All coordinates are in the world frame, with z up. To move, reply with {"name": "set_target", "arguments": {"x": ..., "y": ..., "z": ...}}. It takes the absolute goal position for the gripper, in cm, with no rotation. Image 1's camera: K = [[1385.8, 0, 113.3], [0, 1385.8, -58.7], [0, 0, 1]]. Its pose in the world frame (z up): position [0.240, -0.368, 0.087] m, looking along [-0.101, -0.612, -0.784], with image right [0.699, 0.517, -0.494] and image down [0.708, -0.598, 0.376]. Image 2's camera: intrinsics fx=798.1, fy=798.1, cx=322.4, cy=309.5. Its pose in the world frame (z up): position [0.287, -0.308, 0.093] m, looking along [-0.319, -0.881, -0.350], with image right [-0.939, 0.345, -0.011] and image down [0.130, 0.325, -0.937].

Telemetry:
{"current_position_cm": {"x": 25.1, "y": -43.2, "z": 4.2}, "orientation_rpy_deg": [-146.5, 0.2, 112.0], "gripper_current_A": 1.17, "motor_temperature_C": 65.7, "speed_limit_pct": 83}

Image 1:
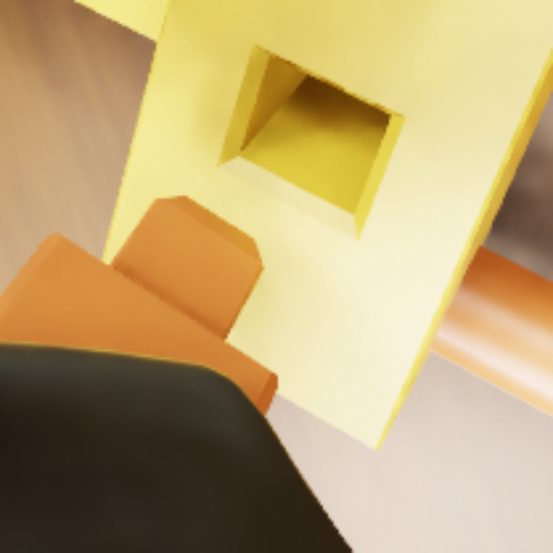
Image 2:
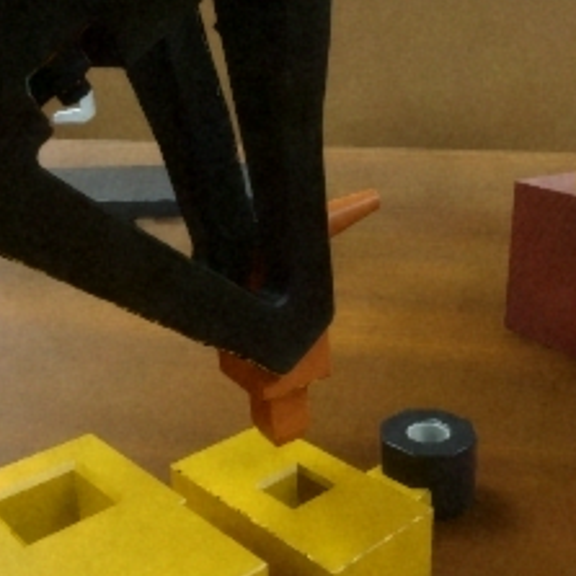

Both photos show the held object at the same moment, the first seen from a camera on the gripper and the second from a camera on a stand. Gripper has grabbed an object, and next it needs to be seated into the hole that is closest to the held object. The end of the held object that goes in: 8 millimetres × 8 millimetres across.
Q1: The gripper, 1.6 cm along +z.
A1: {"name": "set_target", "arguments": {"x": 25.1, "y": -43.2, "z": 5.8}}
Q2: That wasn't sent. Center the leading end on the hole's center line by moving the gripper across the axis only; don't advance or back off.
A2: {"name": "set_target", "arguments": {"x": 25.1, "y": -42.5, "z": 4.2}}
